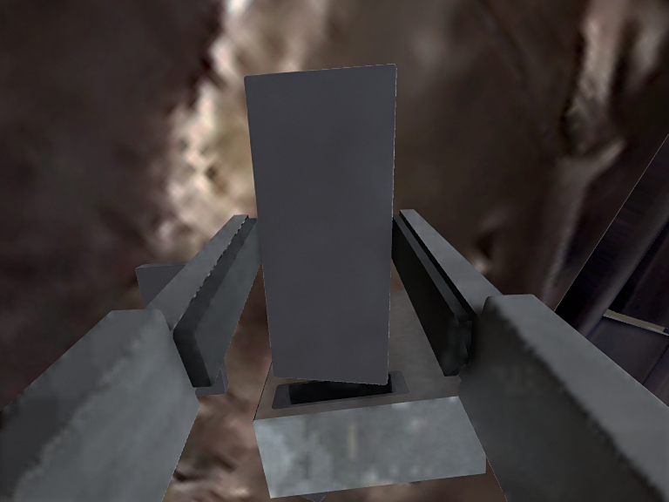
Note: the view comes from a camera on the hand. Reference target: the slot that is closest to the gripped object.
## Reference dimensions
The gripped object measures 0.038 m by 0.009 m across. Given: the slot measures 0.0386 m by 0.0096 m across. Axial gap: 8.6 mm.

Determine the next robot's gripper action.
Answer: Tilt the gripped object's rear end 5° left, pivoting on its leading end. Turn it 9° counterclockwise, as seen from its rear end. Move the gripped object 2.4 mm right and 1.9 mm farther from the camera. Then push it straight in.
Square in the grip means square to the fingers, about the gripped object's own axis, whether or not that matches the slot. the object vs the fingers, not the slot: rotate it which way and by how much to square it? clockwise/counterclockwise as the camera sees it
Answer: counterclockwise, 9°
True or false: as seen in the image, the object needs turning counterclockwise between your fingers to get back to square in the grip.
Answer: True
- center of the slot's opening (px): (339, 388)
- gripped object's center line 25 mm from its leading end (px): (328, 306)
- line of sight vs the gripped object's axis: 51°
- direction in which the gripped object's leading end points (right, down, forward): [0.03, 0.96, 0.26]
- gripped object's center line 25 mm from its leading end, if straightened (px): (321, 306)
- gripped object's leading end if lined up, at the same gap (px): (336, 368)
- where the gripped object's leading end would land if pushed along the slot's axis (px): (333, 393)
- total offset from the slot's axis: 3.0 mm
